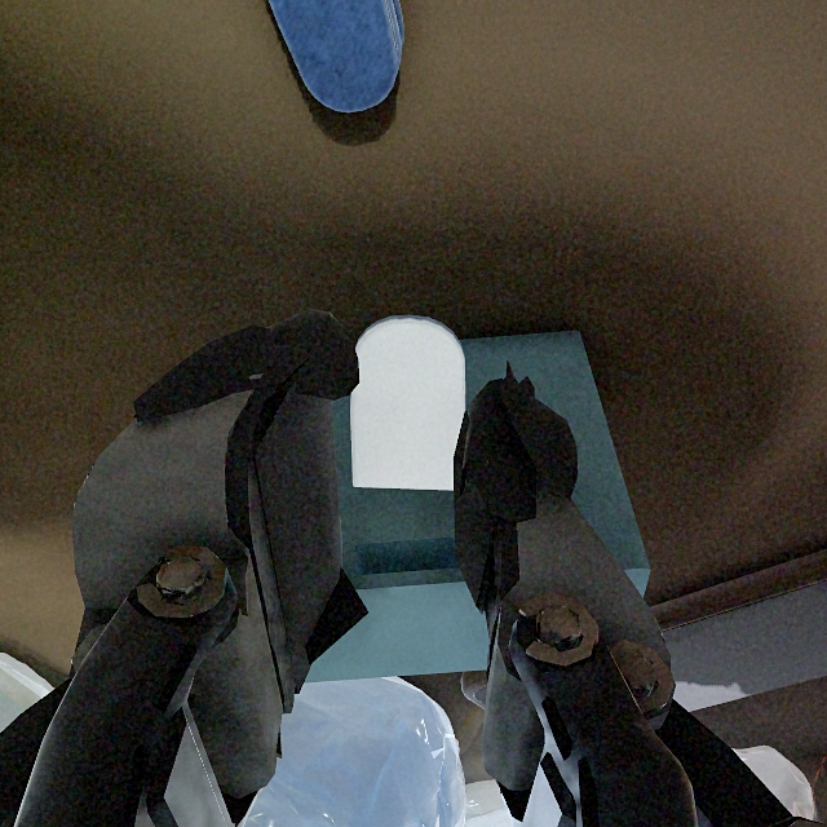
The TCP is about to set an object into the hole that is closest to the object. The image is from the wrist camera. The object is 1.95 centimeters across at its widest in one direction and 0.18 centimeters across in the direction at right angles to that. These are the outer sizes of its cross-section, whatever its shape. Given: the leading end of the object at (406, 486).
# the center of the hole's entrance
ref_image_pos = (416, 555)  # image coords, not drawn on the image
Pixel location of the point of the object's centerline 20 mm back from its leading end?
(408, 402)
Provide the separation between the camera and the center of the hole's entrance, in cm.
16.2 cm
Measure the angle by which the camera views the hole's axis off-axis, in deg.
34
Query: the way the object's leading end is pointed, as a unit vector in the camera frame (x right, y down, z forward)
[-0.02, 0.75, 0.66]
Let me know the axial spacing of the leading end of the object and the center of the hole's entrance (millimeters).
22.7
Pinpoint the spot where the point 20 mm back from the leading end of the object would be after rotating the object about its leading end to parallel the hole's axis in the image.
(397, 409)
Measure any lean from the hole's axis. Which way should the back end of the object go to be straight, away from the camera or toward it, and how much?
Toward the camera, 4 degrees.
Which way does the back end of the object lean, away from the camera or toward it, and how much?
Away from the camera, 4 degrees.
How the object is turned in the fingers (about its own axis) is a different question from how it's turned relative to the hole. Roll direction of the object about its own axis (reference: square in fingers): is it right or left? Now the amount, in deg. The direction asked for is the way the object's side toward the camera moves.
0 deg
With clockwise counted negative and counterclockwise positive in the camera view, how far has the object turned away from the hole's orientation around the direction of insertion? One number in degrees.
-4°
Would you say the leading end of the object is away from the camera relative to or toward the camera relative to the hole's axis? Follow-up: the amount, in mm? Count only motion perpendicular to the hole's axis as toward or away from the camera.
0.3 mm toward
